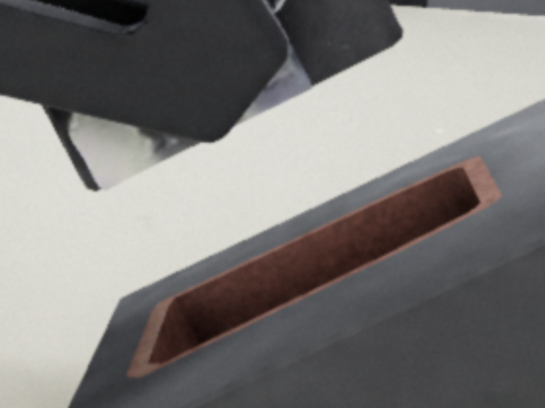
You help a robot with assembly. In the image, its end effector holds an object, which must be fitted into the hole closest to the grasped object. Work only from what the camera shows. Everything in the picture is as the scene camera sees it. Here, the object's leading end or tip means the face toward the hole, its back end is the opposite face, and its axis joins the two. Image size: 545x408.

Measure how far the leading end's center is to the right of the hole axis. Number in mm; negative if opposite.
2
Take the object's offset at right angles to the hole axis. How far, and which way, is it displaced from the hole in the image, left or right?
2 mm right
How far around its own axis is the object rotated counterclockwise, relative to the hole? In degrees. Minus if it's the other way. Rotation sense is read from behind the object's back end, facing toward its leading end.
1
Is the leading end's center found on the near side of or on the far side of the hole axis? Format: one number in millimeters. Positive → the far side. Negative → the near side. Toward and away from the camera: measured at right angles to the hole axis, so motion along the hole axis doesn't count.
7
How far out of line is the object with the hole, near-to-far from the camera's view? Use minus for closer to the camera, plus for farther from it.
+7 mm
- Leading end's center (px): [252, 104]
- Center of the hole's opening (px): [315, 259]
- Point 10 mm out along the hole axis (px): [277, 187]
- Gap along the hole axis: 19 mm
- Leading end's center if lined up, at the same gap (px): [242, 121]
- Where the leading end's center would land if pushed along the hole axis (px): [320, 236]
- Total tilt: 0°
